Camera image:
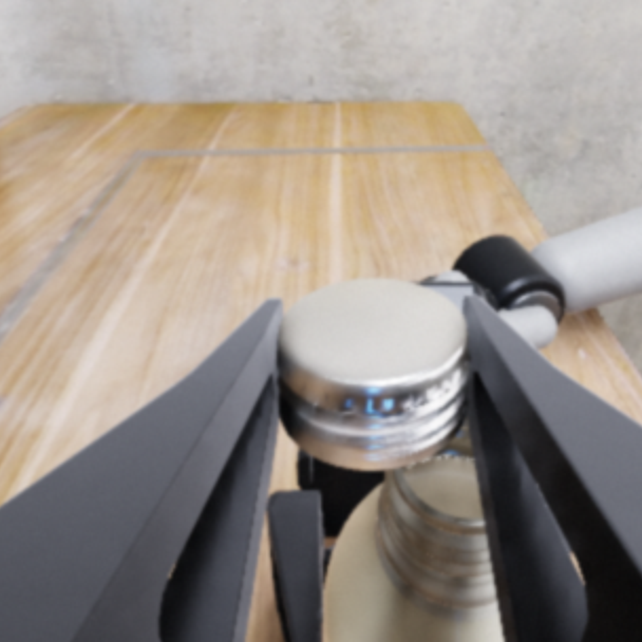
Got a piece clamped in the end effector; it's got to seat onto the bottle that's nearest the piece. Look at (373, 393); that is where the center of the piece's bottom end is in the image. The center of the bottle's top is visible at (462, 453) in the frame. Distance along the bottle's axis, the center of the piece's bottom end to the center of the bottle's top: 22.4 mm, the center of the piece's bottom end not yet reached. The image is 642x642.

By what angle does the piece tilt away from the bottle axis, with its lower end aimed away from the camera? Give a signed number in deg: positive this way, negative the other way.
-8
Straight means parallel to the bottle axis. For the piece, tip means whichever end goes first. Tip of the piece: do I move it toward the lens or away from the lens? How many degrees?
Away from the lens, 8°
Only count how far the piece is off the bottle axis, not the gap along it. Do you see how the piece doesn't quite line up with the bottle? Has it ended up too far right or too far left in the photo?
It's ended up too far left.
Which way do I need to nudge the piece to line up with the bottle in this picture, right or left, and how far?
Right, 19.9 mm
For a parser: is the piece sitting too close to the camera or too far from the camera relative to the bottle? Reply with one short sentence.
It is too close to the camera.
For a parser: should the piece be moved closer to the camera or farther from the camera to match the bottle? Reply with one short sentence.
It should be moved farther from the camera.
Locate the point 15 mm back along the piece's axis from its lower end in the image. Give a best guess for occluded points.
(373, 329)
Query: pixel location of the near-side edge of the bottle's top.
(463, 527)
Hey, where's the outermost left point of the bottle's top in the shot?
(389, 446)
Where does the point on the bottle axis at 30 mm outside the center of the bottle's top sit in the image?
(473, 352)
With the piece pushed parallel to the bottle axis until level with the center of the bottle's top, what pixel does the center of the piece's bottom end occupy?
(372, 469)
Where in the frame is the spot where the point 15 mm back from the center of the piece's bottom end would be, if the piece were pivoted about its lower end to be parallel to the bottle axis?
(374, 336)
